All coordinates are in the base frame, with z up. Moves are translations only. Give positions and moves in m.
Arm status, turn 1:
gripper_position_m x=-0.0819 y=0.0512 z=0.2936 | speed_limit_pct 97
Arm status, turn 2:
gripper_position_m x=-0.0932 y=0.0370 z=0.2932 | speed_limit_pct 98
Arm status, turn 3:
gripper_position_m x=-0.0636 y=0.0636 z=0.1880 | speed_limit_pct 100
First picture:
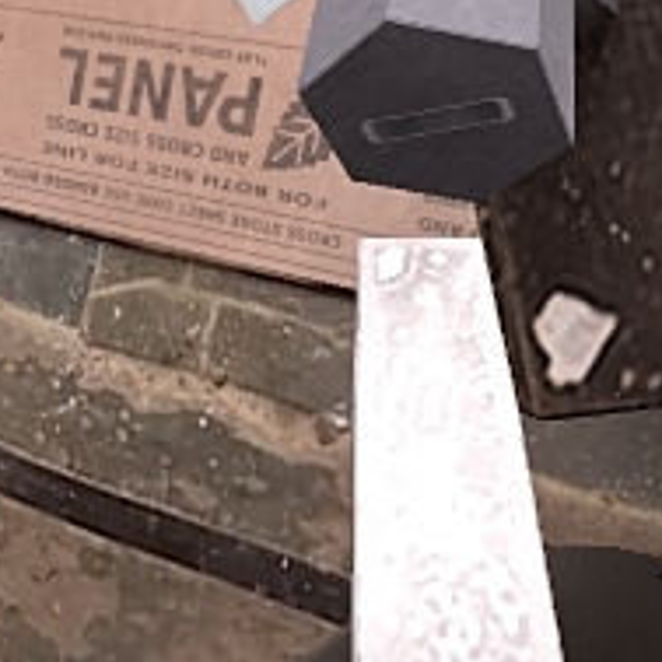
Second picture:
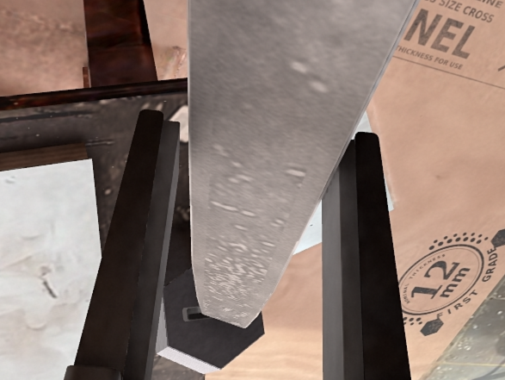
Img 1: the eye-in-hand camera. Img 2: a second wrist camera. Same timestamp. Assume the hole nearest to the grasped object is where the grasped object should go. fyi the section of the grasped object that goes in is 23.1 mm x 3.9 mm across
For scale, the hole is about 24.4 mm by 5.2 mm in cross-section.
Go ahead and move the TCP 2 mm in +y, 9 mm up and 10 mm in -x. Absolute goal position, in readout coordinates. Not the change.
x=-0.0736 y=0.0656 z=0.1970
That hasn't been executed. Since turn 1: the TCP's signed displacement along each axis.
x=0.0183 y=0.0124 z=-0.1056
